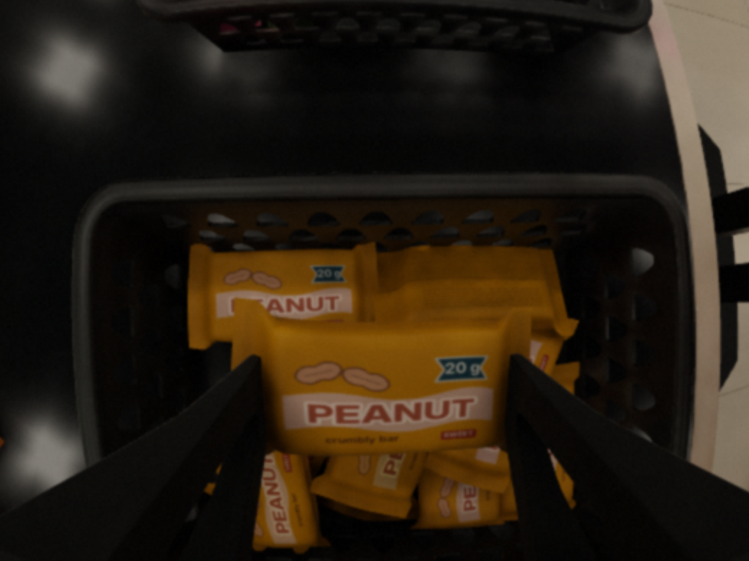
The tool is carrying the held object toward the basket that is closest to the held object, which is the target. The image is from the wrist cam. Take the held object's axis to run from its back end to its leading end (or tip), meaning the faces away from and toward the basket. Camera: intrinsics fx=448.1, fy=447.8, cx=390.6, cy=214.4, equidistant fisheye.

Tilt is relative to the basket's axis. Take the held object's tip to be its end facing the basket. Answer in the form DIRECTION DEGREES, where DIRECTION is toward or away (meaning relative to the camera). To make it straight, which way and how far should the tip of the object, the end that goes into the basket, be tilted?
away 13
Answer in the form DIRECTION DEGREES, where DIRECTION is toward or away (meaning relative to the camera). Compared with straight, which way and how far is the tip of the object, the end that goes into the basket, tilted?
toward 13
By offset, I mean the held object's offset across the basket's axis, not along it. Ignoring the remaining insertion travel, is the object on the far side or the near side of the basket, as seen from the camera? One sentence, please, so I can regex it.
It is on the near side.
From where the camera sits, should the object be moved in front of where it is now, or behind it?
behind
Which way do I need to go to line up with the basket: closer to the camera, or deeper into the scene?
Deeper into the scene.
